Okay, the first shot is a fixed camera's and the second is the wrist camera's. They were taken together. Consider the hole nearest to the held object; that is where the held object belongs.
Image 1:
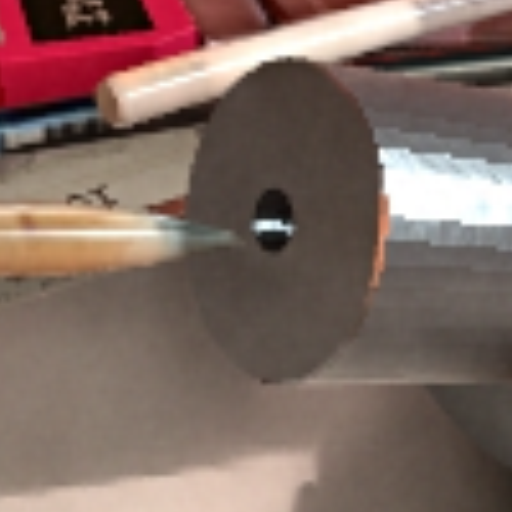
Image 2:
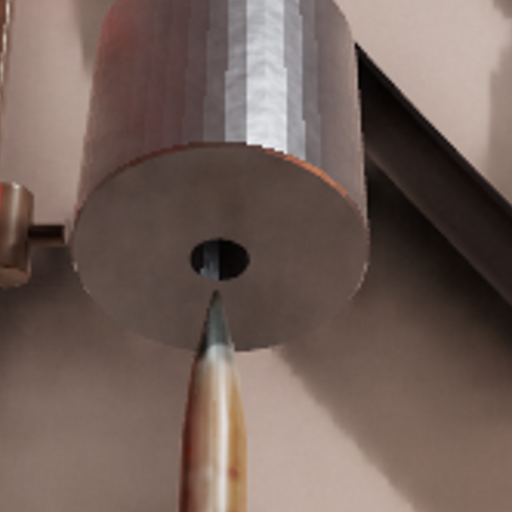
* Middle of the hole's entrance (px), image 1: (273, 220)
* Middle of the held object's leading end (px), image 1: (242, 239)
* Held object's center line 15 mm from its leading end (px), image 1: (123, 238)
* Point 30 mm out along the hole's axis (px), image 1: (26, 208)
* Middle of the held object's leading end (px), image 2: (216, 293)
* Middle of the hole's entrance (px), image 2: (219, 259)
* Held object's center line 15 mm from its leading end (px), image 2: (214, 393)
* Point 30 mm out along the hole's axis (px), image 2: (213, 465)
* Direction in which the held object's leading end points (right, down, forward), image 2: [0.03, -0.81, 0.58]
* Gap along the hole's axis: 2.8 mm
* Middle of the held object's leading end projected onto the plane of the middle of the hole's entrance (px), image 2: (217, 276)
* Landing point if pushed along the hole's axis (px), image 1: (262, 240)

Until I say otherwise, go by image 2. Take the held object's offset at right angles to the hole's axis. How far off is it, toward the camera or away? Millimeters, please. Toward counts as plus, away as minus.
-2.9 mm

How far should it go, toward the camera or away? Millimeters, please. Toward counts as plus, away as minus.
+2.9 mm

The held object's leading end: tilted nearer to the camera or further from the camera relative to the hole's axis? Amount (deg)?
2 deg nearer

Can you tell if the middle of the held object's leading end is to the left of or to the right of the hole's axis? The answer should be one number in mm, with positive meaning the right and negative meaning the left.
-0.2

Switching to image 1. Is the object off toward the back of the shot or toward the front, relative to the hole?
Toward the back

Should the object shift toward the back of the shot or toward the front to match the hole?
Toward the front
